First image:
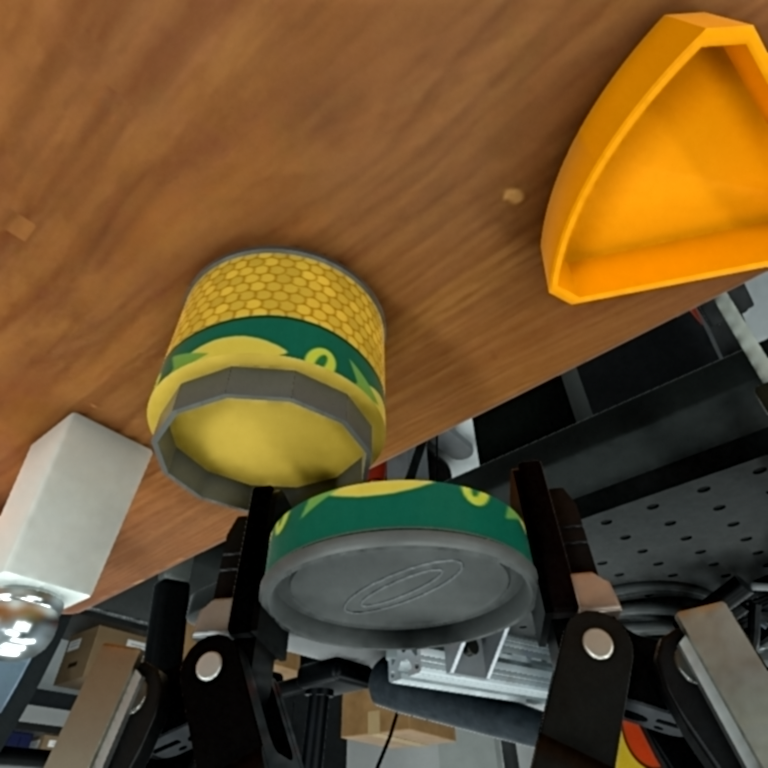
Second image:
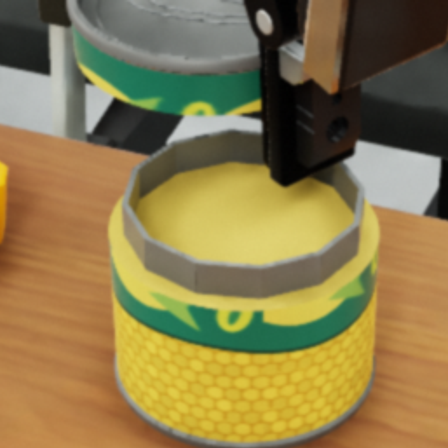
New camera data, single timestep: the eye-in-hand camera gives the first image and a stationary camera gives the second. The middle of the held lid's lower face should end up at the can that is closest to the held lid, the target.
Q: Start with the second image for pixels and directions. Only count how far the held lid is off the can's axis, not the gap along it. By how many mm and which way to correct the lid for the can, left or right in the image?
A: 7.6 mm right

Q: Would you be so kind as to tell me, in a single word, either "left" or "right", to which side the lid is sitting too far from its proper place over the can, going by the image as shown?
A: left

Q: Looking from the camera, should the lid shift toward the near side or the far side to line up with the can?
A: Near side

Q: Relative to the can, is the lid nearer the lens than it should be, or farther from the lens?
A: Farther
